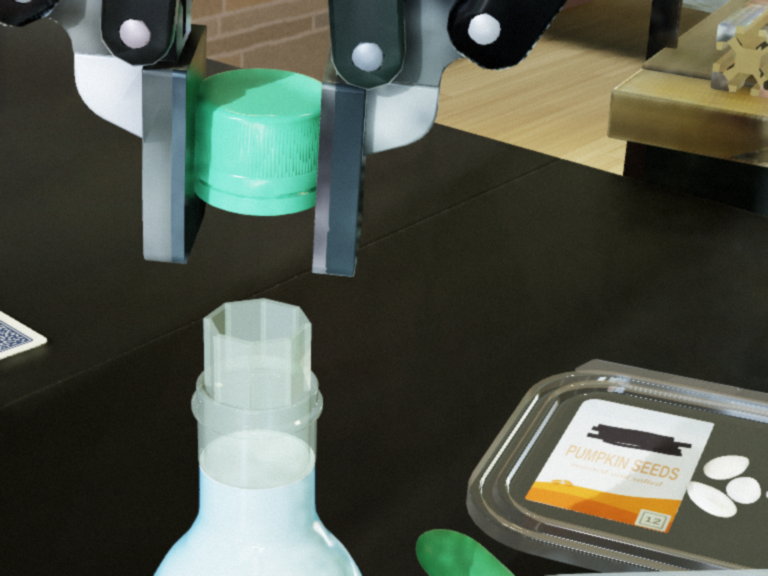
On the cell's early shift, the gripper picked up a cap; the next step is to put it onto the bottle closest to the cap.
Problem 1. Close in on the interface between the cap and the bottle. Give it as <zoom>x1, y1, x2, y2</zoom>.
<zoom>10, 0, 470, 460</zoom>
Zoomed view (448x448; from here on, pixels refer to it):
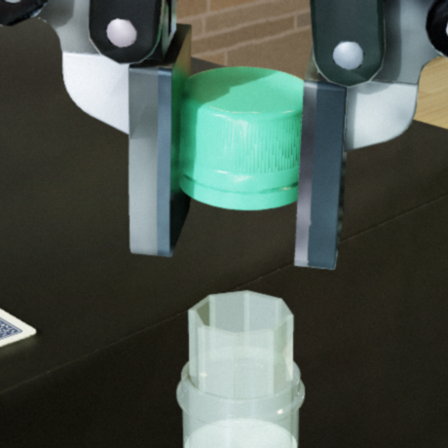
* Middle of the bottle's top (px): (240, 312)
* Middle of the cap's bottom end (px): (244, 181)
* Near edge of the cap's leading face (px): (244, 210)
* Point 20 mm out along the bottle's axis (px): (240, 219)
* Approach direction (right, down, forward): [-0.03, 0.91, 0.42]
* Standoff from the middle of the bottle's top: 29.4 mm
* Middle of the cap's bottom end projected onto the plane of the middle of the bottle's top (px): (244, 321)
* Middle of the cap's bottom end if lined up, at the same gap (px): (240, 173)

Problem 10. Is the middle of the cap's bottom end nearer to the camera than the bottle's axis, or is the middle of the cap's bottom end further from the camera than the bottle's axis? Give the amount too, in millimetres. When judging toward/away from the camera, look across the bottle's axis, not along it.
4.1 mm nearer

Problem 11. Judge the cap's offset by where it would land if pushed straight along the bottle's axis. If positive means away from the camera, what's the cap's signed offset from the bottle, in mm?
-4.1 mm

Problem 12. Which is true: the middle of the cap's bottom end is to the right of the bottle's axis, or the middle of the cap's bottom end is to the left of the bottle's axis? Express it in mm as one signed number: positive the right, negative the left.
+0.8

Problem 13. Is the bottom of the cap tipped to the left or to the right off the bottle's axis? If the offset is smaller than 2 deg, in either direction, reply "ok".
ok

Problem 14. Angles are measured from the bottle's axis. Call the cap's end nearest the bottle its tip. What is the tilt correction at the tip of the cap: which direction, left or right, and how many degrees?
Right, 2°
